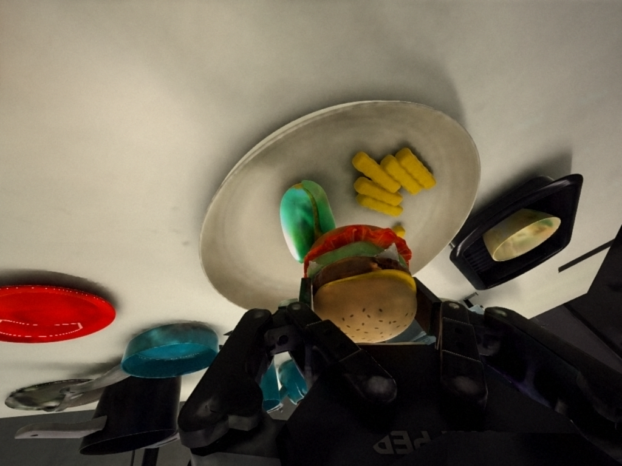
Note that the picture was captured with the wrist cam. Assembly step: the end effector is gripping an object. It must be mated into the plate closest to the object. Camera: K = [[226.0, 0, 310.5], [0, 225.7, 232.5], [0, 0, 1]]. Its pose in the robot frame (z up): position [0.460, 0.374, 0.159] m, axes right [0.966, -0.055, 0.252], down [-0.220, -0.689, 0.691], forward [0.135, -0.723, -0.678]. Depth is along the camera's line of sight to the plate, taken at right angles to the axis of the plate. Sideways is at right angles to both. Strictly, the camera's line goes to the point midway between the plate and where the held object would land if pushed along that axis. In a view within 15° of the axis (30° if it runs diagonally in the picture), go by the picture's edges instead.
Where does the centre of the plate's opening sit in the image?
(347, 250)

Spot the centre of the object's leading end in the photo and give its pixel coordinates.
(352, 252)

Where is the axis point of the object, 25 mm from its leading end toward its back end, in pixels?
(357, 281)

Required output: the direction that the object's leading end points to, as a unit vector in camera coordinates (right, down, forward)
[-0.01, -0.75, 0.66]

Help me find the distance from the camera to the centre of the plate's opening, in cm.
21.3 cm

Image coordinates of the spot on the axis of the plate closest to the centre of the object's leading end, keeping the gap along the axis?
(356, 268)

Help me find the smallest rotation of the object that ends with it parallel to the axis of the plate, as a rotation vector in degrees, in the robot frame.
[-2, 14, 0]

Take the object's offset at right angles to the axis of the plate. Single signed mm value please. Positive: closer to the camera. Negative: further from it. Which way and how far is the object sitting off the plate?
24

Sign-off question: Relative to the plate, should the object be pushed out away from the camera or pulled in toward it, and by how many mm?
Out away from the camera, 24 mm

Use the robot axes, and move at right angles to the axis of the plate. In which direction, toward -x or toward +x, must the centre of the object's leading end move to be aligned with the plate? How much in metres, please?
0.006 m +x

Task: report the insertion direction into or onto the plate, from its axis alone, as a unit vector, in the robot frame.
[0.00, 0.00, -1.00]

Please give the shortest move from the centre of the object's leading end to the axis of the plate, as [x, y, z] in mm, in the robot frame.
[5.5, -23.6, 0.0]

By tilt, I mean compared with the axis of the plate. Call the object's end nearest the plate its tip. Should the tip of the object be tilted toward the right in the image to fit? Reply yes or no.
no

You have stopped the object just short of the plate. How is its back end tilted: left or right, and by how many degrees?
Left, 14.2°
